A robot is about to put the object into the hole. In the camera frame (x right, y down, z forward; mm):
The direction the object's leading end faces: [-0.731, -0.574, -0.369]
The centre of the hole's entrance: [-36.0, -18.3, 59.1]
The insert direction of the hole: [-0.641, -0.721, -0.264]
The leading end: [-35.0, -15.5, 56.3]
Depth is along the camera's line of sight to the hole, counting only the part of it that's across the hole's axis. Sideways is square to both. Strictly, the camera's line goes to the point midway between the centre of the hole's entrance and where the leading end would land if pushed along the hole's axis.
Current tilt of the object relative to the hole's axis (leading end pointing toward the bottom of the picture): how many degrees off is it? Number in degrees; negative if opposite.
11

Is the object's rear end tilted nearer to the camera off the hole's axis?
No

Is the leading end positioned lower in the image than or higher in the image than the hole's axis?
Lower

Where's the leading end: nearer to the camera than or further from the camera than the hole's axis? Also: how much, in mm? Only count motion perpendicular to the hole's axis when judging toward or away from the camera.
Nearer, 3.1 mm
